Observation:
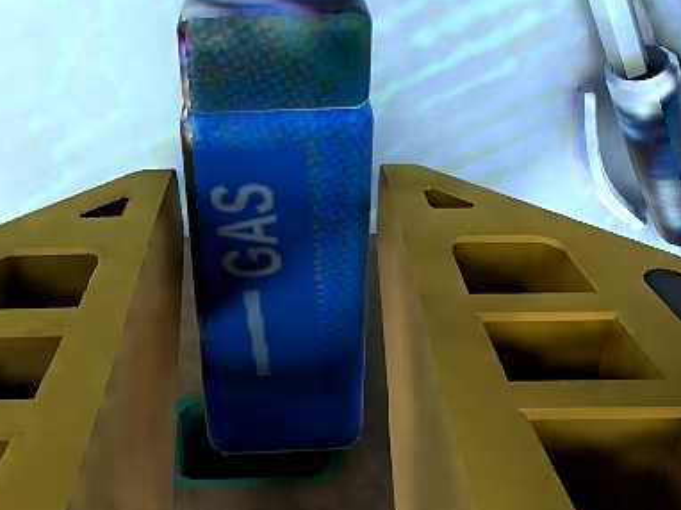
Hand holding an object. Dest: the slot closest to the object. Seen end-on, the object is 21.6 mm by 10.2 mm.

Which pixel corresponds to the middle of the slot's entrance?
(252, 438)
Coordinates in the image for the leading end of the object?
(284, 427)
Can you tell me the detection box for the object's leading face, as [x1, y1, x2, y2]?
[210, 395, 360, 462]
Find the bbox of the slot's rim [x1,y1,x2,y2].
[172, 400, 330, 479]
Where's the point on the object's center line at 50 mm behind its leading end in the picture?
(277, 133)
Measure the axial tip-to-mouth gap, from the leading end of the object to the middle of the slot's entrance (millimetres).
2.8 mm
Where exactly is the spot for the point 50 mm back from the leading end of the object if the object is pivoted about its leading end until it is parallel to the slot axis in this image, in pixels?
(284, 161)
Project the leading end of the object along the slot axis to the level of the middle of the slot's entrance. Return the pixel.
(284, 438)
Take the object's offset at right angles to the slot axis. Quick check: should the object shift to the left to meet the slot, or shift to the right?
It should shift to the left.
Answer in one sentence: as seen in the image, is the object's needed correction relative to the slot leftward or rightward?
Its needed correction is leftward.
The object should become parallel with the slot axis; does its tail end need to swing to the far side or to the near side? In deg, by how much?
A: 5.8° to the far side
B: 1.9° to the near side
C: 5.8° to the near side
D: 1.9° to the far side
C
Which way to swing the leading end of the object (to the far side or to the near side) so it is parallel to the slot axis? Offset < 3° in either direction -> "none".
far side
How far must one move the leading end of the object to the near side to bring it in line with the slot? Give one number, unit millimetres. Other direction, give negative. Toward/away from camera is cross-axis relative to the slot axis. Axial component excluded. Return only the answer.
-0.2
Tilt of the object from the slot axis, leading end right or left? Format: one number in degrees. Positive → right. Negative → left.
+0.8
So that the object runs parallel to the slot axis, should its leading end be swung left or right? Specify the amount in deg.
left, 0.8°
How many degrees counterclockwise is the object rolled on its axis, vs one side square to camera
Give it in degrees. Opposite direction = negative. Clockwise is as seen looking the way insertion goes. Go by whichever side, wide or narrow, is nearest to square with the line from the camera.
+0.6
